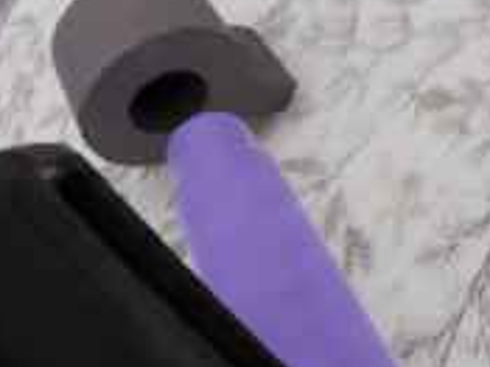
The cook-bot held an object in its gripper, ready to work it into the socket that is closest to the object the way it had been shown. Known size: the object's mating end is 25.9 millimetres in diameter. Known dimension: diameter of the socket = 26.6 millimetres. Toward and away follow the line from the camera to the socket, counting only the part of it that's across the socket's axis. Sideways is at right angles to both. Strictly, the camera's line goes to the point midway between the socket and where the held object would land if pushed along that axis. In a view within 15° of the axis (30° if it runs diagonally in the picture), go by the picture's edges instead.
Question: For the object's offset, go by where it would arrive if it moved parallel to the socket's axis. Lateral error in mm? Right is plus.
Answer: 3.7 mm
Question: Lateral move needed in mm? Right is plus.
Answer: -3.7 mm
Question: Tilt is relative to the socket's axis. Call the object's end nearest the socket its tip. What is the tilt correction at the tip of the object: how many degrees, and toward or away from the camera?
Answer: 10° toward the camera
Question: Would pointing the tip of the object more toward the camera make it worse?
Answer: No
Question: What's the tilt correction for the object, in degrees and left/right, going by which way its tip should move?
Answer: 4° left
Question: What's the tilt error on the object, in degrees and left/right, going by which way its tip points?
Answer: 4° right
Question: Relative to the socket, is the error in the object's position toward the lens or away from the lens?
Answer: Toward the lens
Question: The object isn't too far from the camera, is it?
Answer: No, it isn't.
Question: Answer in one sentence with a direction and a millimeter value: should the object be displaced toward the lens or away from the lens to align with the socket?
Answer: It should be displaced 3.5 mm away from the lens.
